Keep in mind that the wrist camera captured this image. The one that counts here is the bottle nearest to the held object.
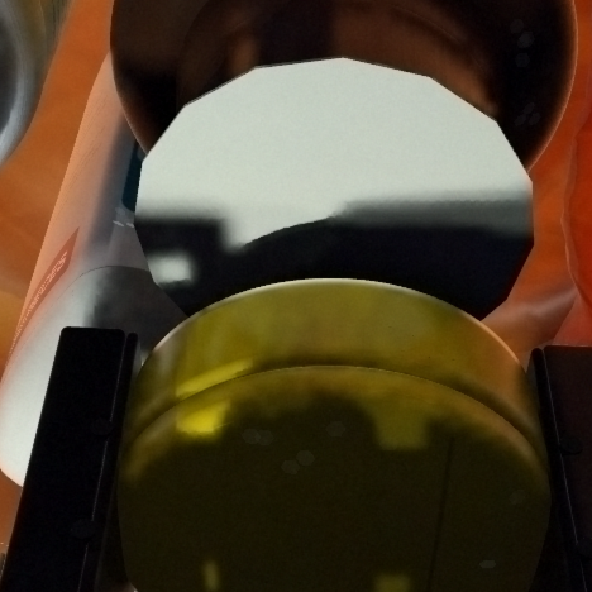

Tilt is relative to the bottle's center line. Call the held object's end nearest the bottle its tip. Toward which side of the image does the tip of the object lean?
Left

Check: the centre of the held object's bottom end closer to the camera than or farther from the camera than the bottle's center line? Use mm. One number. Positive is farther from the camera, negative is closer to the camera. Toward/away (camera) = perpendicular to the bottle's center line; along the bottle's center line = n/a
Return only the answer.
17.7

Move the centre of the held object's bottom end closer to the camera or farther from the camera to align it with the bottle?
Closer

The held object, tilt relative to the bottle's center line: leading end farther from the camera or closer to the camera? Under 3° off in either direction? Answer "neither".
neither

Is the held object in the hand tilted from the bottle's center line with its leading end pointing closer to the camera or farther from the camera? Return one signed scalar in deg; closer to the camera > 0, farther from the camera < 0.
-2
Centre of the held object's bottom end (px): [331, 432]
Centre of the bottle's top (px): [332, 234]
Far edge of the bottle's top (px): [326, 370]
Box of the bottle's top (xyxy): [136, 58, 535, 369]
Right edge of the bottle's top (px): [534, 243]
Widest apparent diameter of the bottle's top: 399 px
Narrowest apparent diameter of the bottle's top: 307 px
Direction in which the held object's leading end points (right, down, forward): [0.03, -0.71, 0.71]
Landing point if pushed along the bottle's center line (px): [334, 365]
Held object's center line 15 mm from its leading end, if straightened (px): [325, 561]
